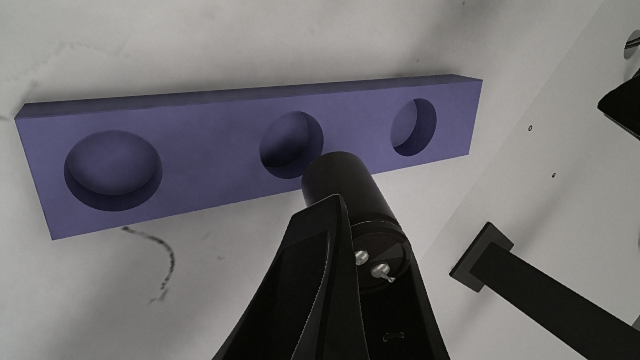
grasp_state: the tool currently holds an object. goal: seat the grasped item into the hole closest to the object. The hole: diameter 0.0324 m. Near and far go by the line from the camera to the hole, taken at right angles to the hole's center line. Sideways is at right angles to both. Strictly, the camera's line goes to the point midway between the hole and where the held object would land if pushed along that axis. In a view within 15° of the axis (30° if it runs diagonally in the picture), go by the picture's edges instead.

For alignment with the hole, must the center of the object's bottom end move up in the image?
yes
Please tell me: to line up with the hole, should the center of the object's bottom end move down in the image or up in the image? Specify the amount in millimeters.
up, 1 mm
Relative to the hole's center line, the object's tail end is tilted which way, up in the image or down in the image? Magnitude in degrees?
down, 18 degrees
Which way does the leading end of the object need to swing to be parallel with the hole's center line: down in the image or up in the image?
down
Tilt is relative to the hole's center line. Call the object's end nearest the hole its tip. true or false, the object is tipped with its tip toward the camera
false
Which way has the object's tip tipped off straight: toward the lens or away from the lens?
Away from the lens, by 7°.
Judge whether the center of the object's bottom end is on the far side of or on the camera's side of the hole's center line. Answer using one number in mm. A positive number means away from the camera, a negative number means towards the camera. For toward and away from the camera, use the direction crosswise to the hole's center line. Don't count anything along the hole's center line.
+10
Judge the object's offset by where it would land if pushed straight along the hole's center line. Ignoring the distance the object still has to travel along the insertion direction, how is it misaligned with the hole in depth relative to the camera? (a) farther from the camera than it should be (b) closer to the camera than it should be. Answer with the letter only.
a
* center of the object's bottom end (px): (334, 179)
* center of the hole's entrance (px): (292, 146)
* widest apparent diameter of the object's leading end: 68 px
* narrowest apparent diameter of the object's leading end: 55 px
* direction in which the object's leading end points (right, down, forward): [-0.20, -0.54, 0.82]
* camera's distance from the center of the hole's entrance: 17.4 cm
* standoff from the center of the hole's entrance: 27 mm
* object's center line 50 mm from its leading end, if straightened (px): (415, 238)
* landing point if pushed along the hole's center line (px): (305, 158)
